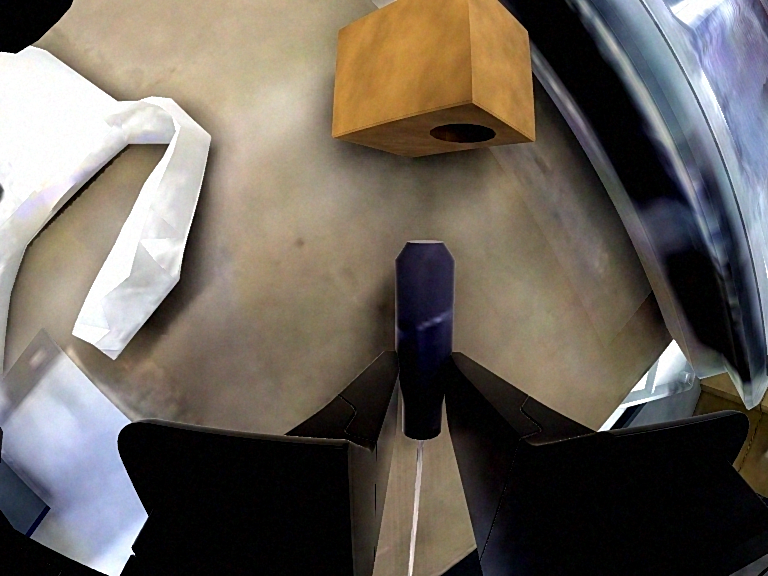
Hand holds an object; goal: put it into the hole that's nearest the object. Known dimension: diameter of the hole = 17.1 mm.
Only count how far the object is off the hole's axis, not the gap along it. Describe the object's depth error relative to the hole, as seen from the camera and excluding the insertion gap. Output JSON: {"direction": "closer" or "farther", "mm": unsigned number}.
{"direction": "farther", "mm": 5}

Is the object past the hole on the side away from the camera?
Yes

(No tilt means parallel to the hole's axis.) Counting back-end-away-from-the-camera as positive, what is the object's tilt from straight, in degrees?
6 degrees

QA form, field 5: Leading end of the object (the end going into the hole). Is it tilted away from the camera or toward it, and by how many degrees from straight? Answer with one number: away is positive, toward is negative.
-6°

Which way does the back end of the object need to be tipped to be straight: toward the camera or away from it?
The back end needs to be tipped toward the camera.

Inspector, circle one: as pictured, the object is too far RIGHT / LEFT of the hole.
Left

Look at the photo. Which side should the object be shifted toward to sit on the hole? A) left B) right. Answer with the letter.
B
